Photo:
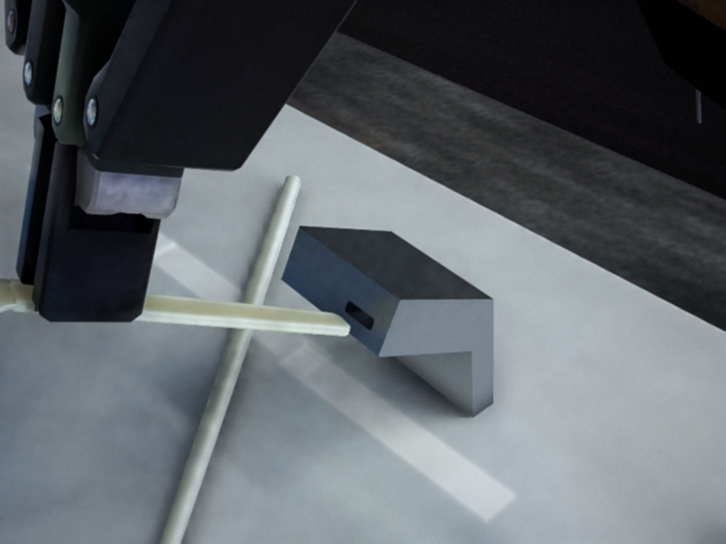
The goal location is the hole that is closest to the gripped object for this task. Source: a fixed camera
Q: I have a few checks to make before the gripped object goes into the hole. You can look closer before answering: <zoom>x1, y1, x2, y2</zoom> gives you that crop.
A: <zoom>220, 220, 430, 430</zoom>
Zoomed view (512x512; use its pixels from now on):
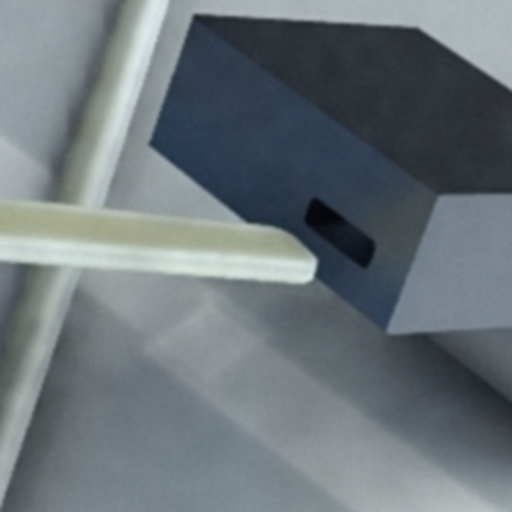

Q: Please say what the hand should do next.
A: Swing the gripped object's rear end 6° toward the bottom of the picture and 10° nearer to the camera, pivoting on its leading end. Move the gripped object 2 mm toward the top of the picture and 1 mm nearer to the camera. Then push it straight in.

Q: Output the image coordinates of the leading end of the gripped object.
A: x=303, y=256

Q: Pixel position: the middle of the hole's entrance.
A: x=339, y=232

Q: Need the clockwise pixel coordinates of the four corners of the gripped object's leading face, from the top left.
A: x=287, y=226, x=327, y=264, x=319, y=286, x=280, y=248

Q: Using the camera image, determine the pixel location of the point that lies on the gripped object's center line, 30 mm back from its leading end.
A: x=42, y=232

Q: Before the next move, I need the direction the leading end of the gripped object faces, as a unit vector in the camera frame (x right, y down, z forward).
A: [0.82, 0.10, 0.56]

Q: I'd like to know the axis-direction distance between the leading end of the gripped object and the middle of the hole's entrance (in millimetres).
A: 4 mm

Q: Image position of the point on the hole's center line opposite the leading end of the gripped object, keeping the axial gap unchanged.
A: x=311, y=233

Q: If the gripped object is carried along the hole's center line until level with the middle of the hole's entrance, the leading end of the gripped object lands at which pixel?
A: x=331, y=255

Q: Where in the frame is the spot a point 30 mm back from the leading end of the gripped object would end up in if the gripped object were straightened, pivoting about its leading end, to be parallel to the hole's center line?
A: x=74, y=263
